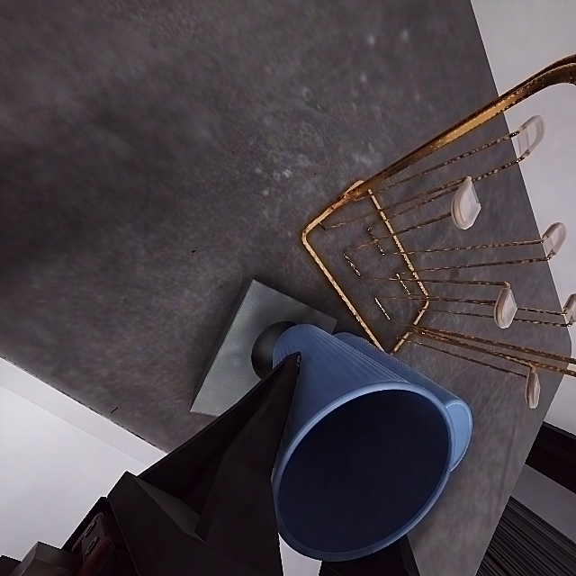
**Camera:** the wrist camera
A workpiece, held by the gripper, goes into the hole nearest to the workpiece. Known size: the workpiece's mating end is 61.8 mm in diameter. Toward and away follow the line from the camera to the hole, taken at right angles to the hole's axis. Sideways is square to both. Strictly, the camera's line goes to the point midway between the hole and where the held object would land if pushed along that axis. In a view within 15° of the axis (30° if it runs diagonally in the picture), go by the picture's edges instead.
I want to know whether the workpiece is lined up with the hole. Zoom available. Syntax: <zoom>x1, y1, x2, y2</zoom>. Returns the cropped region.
<zoom>170, 220, 470, 520</zoom>
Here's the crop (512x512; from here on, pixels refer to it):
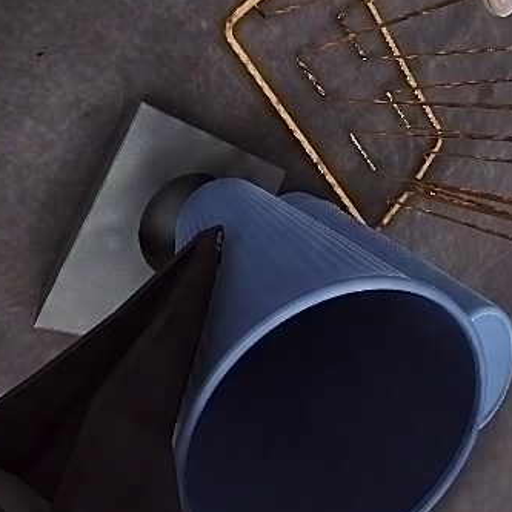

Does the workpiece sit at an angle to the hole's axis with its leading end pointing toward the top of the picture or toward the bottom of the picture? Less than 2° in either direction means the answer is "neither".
Up

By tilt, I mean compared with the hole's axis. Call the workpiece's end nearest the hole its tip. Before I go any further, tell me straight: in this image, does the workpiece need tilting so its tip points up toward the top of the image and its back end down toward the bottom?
No

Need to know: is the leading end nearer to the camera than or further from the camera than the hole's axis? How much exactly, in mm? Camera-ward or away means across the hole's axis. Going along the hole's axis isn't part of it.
9.7 mm further

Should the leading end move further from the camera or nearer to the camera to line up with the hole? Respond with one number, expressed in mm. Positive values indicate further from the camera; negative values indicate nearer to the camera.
-9.7

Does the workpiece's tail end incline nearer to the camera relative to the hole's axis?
Yes

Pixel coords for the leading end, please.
[225, 224]

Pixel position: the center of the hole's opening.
[193, 226]

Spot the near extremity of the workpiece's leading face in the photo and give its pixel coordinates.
[192, 192]

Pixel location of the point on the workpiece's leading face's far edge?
[255, 254]

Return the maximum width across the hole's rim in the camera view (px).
114

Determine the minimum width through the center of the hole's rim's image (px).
97

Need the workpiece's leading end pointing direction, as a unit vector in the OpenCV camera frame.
[-0.20, -0.15, 0.97]

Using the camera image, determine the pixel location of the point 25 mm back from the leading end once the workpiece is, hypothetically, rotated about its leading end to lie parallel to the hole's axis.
[247, 243]

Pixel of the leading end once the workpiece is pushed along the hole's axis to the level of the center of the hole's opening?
[219, 219]

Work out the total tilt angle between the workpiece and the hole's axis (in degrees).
11
